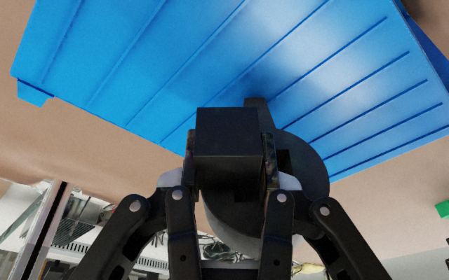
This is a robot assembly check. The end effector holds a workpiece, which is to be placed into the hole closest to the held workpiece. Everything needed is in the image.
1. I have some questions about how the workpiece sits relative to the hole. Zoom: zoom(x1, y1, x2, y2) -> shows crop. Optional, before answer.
zoom(120, 40, 330, 250)
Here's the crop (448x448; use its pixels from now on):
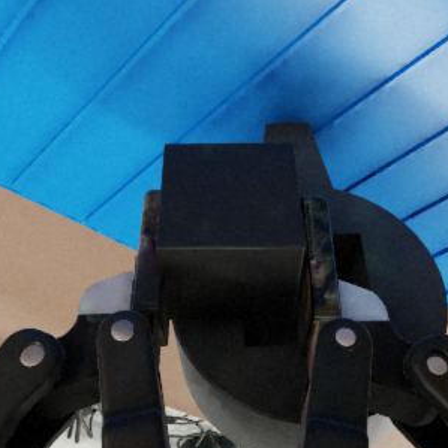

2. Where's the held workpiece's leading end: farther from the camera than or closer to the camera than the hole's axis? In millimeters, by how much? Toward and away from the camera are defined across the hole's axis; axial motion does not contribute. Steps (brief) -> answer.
Leading end at [229, 267], hole at [305, 286]
Gap along the axis ≈ 2.0 mm
Pushed straight in, it lands at [230, 271]
Its miss has a component of 11.0 px farther from the camera
Scale that way ≈ 2.84 px/mm
Offset = 11.0 / 2.84 = 3.9 mm
Final answer: 3.9 mm farther

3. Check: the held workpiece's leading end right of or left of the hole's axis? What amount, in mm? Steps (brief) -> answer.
Leading end at [229, 267], hole at [305, 286]
Gap along the axis ≈ 2.0 mm
Pushed straight in, it lands at [230, 271]
Its miss has a component of 76.4 px left
Scale that way ≈ 3.36 px/mm
Offset = 76.4 / 3.36 = 22.7 mm
Final answer: 22.7 mm left

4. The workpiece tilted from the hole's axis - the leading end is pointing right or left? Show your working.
Leading end at [229, 267]
30 mm back along its center line: [229, 204]
If it were straight, that would be at [226, 204]
The difference has a component of 3.1 px right
At about 3.85 px/mm, that's 3.1 / 3.85 = 0.8 mm
Its back end leans asin(0.8 / 30) = 2° that way, so its leading end points left
Final answer: Left

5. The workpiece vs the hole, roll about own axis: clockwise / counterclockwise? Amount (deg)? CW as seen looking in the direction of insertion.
0 degrees

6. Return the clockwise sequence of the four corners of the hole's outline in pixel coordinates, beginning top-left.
[240, 236], [360, 233], [381, 343], [244, 346]

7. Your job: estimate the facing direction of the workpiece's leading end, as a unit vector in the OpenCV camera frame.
[0.01, 0.63, 0.78]

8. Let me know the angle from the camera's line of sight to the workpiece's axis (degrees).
33

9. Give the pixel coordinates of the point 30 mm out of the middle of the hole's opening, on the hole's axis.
[314, 224]

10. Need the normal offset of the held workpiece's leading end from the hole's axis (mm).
23.1
